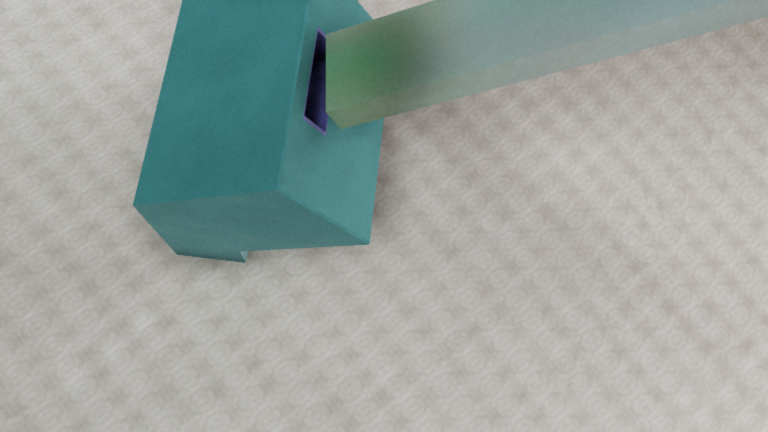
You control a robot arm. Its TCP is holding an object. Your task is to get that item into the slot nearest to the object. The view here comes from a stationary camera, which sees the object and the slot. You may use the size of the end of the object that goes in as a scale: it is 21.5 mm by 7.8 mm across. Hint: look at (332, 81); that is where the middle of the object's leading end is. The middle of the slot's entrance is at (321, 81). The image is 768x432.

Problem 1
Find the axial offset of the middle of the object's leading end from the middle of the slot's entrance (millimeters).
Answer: 3
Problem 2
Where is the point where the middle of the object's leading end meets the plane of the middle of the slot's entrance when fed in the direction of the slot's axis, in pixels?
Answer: (323, 83)
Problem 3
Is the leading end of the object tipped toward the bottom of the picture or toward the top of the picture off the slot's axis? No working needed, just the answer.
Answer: down
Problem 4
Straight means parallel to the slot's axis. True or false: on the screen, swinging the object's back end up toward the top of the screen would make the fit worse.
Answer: True
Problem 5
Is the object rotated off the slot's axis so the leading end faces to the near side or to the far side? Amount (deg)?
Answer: 11° to the near side
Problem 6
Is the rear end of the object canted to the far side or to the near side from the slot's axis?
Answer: far side
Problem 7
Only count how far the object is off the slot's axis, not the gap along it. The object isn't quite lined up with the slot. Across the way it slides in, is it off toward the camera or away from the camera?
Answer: away
